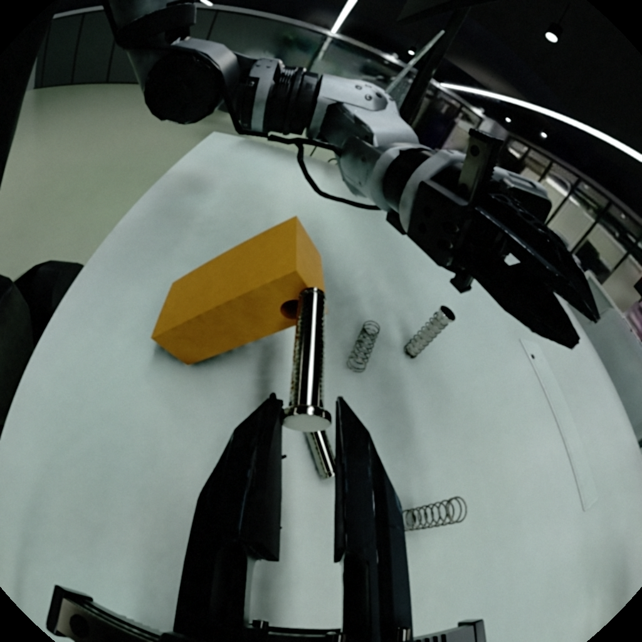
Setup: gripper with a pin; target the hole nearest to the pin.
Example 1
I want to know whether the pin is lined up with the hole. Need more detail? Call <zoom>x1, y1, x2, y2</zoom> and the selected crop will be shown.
<zoom>220, 210, 400, 390</zoom>
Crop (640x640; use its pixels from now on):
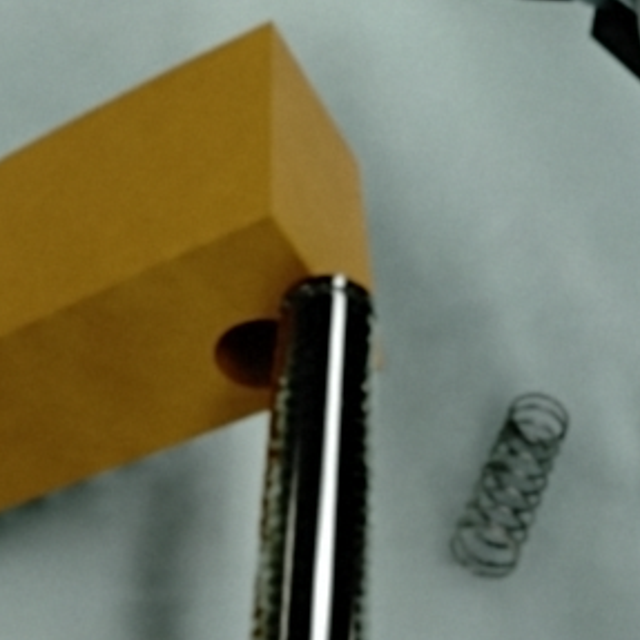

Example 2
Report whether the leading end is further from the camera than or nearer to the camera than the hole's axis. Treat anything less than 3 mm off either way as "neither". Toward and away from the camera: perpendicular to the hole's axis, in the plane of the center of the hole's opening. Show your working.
Leading end at (328, 306), hole at (263, 355)
Gap along the axis ≈ 5.9 mm
Pushed straight in, it lands at (326, 274)
Its miss has a component of 78.8 px nearer to the camera
Scale that way ≈ 5.38 px/mm
Offset = 78.8 / 5.38 = 14.6 mm
Answer: nearer

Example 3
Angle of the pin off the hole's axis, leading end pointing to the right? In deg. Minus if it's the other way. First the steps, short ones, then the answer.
Leading end at (328, 306)
30 mm back along its center line: (317, 507)
If it were straight, that would be at (341, 505)
The difference has a component of 24.2 px to the left
At about 9.54 px/mm, that's 24.2 / 9.54 = 2.5 mm
Its back end leans asin(2.5 / 30) = 5° that way, so its leading end points to the right
Answer: 5
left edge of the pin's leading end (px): (280, 305)
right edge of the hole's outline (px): (313, 353)
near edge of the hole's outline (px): (261, 319)
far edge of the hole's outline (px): (265, 388)
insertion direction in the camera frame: [-0.06, -0.75, 0.66]
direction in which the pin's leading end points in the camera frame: [0.02, -0.76, 0.65]
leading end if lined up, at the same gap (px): (263, 387)
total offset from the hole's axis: 17.0 mm
